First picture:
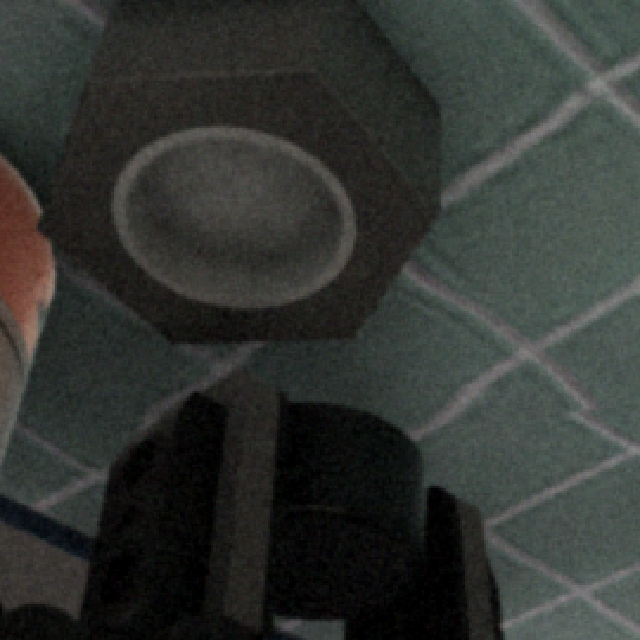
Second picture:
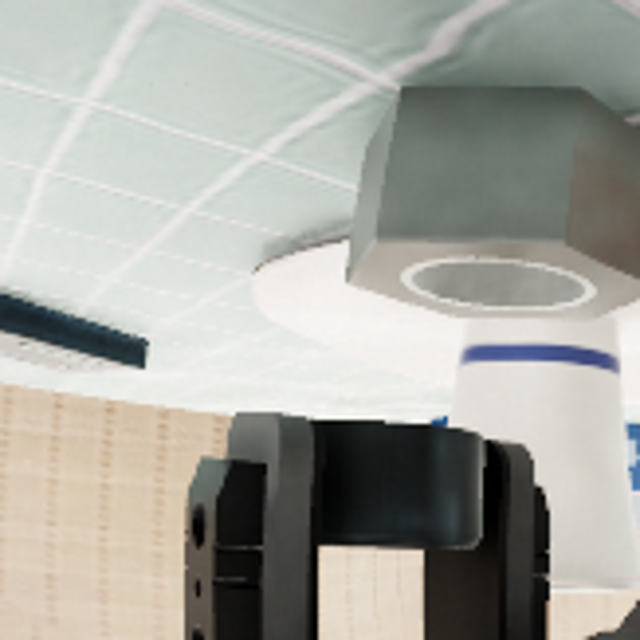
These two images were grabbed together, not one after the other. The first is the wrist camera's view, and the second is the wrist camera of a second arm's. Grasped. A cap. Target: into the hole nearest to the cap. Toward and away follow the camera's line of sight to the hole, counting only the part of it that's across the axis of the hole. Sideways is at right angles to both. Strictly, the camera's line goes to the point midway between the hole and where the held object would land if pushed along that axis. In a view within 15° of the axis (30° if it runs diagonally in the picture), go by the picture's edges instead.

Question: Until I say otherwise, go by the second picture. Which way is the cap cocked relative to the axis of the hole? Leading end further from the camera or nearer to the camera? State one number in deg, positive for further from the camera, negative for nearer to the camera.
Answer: 0
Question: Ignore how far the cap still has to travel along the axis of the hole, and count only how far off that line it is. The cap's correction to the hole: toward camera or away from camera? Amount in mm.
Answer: Away from camera, 18.4 mm.
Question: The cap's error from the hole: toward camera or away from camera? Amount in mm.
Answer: Toward camera, 18.4 mm.
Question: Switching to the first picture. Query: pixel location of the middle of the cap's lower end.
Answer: (318, 468)
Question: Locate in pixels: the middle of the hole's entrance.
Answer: (234, 224)
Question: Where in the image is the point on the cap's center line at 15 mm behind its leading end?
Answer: (309, 560)
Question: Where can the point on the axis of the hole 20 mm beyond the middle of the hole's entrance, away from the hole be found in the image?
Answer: (216, 326)
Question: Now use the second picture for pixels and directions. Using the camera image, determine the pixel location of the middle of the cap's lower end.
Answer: (384, 430)
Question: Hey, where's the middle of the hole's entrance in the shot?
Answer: (498, 286)
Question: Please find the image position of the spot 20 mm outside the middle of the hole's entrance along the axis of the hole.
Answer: (490, 401)
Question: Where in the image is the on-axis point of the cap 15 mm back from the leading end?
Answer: (382, 535)
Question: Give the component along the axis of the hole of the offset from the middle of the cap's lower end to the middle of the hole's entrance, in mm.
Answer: 27.3 mm
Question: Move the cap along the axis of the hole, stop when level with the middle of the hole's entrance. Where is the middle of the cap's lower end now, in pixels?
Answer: (401, 247)
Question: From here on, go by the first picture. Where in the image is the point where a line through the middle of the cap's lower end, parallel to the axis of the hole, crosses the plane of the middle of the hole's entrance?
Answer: (330, 326)
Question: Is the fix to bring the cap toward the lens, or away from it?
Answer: Toward the lens, 19.0 mm.
